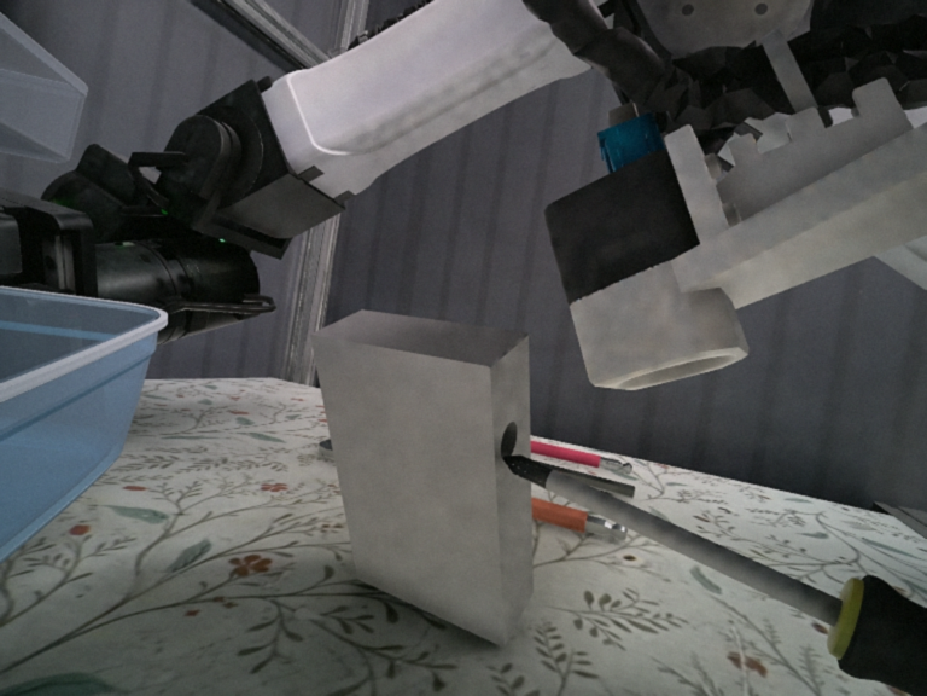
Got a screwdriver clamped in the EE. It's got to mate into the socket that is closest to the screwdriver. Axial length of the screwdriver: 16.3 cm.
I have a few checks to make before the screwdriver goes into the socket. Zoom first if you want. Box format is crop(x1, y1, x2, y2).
crop(470, 420, 600, 550)
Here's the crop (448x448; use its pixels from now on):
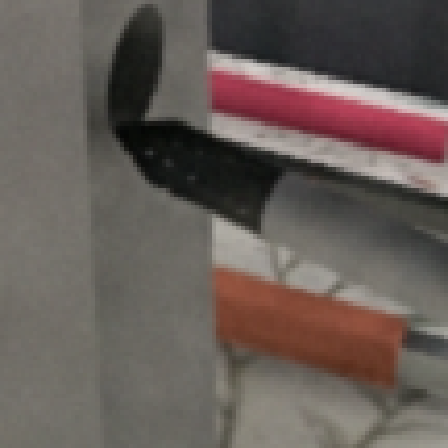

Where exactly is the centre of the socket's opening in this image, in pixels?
[136, 71]

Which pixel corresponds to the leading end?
[117, 129]

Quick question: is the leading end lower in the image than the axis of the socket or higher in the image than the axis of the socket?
Lower

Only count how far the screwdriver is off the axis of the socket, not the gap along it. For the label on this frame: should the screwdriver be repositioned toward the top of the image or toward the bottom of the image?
Top

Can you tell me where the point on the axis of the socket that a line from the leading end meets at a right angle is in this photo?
[137, 71]

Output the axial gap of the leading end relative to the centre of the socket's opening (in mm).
0.1 mm

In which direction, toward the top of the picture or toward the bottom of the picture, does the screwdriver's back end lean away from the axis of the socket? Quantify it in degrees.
Down, 9°

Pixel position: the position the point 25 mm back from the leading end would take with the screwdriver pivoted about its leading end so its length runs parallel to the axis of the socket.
[427, 214]

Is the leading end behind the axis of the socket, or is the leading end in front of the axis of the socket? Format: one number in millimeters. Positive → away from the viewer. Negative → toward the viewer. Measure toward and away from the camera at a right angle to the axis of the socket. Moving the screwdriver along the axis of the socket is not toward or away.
-1.2

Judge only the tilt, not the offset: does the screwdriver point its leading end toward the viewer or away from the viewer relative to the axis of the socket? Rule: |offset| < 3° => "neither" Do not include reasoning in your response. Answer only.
Away

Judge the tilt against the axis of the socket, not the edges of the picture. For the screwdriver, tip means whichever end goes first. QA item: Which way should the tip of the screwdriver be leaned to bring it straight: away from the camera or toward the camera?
The tip should be leaned 4° toward the camera.

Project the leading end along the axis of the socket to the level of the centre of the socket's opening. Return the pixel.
[116, 129]

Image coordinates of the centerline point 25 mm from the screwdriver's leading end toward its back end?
[405, 264]
